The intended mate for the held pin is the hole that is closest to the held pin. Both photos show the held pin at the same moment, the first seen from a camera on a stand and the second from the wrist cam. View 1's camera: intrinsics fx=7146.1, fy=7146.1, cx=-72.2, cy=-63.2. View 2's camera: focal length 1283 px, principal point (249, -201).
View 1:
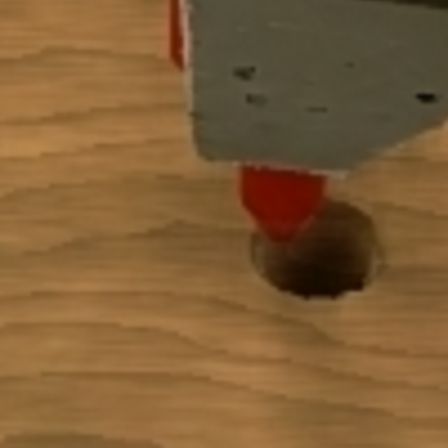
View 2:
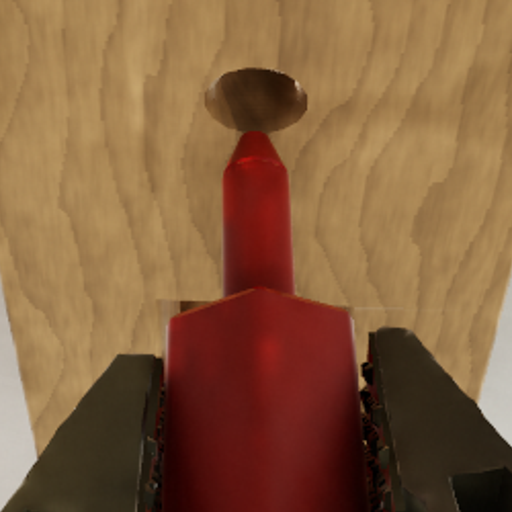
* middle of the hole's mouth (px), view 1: (317, 248)
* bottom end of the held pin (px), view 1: (280, 229)
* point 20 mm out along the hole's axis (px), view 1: (326, 78)
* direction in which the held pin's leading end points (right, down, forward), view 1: [0.01, 0.65, 0.76]
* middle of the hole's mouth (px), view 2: (255, 101)
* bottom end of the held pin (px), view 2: (254, 137)
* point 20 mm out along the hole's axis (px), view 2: (249, 273)
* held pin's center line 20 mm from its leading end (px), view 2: (259, 314)
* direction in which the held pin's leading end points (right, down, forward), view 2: [-0.02, -0.63, 0.77]
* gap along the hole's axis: 2.4 mm
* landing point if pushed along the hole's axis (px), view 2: (254, 119)
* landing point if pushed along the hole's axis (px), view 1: (279, 248)
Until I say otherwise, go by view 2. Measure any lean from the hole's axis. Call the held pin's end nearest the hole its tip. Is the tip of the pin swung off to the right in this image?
No.
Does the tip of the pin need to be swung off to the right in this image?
Yes.
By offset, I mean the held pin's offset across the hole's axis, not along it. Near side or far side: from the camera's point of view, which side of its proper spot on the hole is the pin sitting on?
Far side
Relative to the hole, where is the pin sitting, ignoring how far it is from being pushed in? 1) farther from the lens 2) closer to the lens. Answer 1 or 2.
1
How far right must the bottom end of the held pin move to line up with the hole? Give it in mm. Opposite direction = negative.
0.0
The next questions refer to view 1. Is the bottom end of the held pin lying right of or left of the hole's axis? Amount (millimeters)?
3.1 mm left
